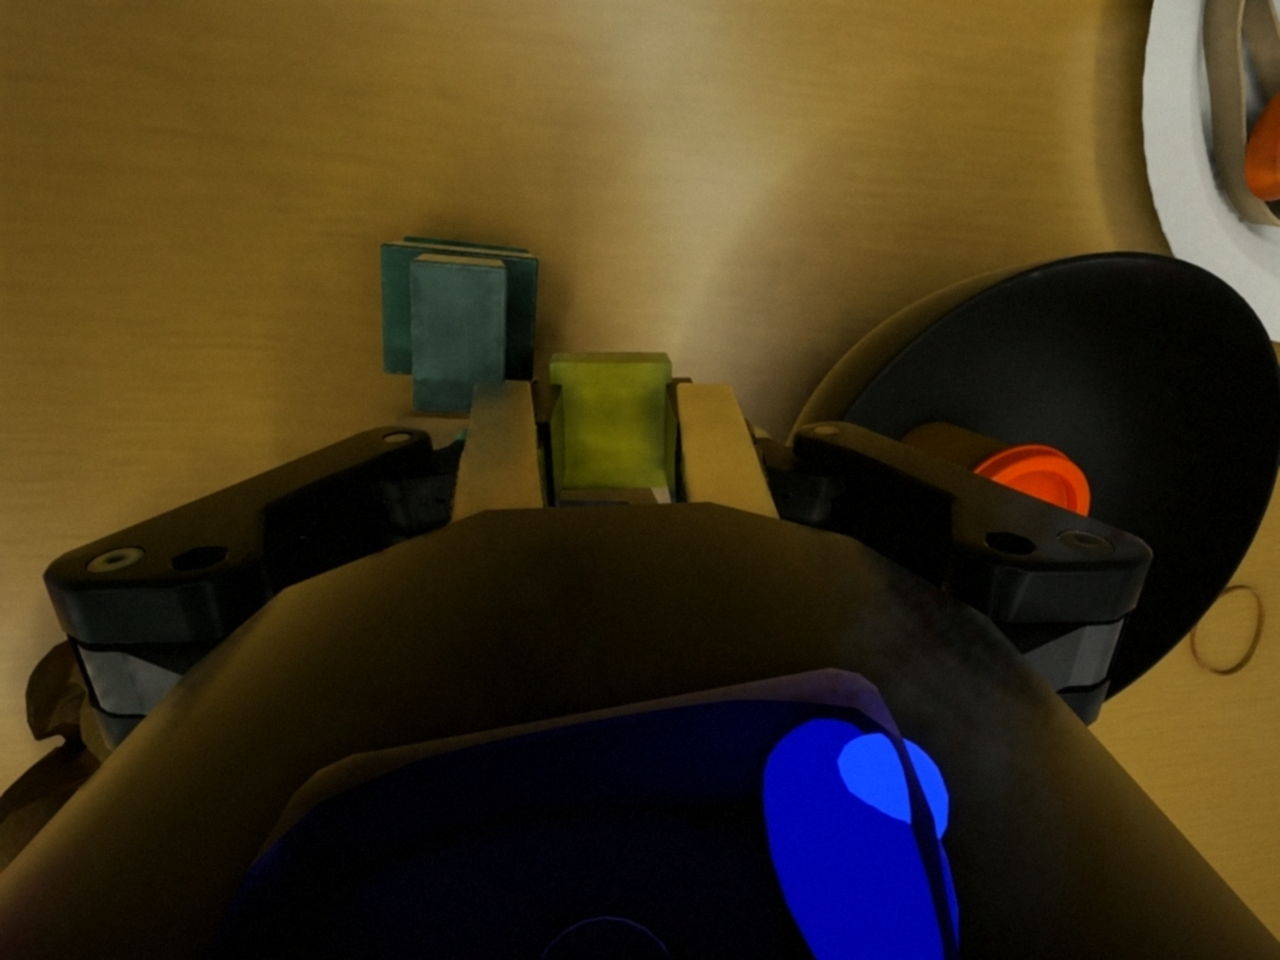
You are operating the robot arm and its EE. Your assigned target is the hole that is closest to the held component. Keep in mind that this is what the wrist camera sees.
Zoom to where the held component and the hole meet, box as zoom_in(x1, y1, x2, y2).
zoom_in(440, 310, 760, 630)
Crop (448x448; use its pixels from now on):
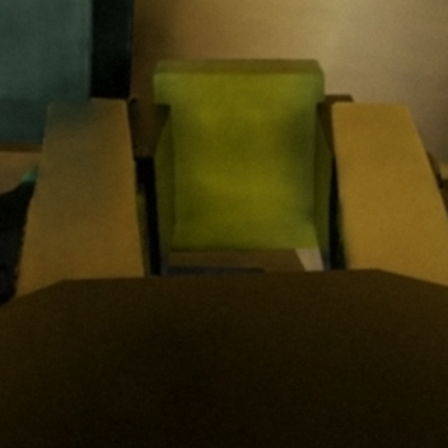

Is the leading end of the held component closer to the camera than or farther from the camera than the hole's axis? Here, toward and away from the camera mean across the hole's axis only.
Farther

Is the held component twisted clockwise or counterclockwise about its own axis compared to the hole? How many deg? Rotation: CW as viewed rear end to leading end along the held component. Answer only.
Clockwise, 8 deg

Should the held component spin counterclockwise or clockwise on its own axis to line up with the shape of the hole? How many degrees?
Counterclockwise, 8 deg

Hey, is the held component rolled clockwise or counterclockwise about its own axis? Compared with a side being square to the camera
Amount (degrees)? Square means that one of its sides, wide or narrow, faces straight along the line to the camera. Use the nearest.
0 deg

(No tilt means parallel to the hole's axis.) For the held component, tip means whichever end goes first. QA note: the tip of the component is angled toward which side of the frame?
Right

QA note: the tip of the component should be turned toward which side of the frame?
Left

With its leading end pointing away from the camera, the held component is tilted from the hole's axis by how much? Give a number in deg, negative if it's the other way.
0

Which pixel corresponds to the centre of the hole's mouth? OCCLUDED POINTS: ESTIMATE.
(180, 283)

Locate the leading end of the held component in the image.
(240, 241)

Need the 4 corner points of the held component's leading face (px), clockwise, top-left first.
(165, 231), (314, 229), (319, 252), (160, 255)

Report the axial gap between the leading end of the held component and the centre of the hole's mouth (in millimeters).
5 mm

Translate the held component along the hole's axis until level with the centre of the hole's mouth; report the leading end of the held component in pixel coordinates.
(238, 265)

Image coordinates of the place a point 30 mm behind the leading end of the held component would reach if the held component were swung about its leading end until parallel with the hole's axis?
(254, 81)
